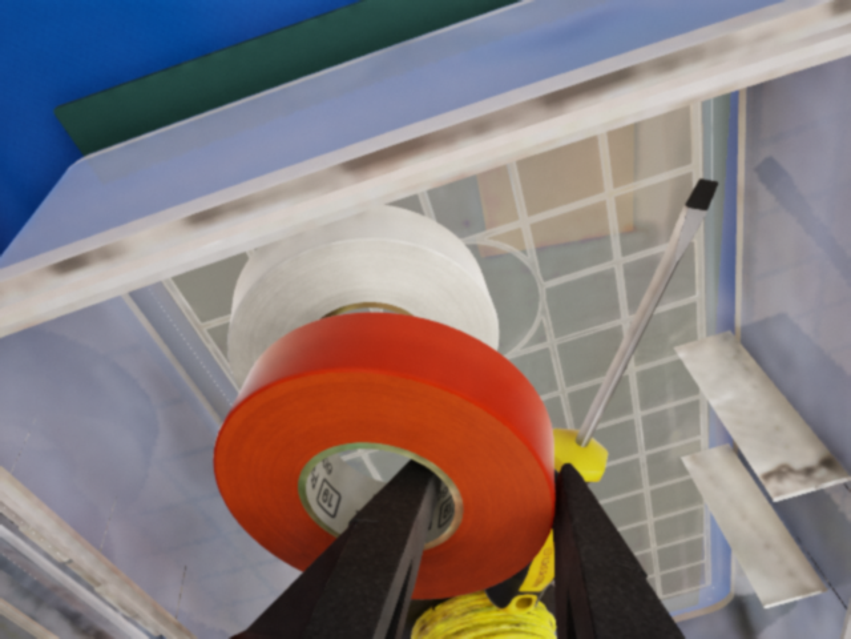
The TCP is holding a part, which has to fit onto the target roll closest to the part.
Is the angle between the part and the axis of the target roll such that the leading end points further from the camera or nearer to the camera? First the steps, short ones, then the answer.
Leading end at (394, 438)
10 mm back along its center line: (386, 471)
If it were straight, that would be at (399, 472)
The difference has a component of 1.4 px nearer to the camera
At about 2.85 px/mm, that's 1.4 / 2.85 = 0.5 mm
Its rear end leans asin(0.5 / 10) = 3° that way, so its leading end points further from the camera
Answer: further
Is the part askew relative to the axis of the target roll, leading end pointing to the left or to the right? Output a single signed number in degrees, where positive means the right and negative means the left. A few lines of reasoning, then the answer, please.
Leading end at (394, 438)
10 mm back along its center line: (386, 471)
If it were straight, that would be at (399, 472)
The difference has a component of 12.0 px to the left
At about 4.44 px/mm, that's 12.0 / 4.44 = 2.7 mm
Its rear end leans asin(2.7 / 10) = 16° that way, so its leading end points to the right
Answer: 16
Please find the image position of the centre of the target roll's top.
(367, 354)
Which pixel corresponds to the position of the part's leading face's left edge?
(245, 429)
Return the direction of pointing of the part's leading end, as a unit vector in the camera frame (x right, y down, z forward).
[0.14, -0.58, 0.80]
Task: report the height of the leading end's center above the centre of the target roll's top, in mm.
30.3
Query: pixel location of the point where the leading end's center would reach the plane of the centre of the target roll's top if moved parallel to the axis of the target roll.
(383, 355)
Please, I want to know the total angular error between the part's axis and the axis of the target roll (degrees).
16
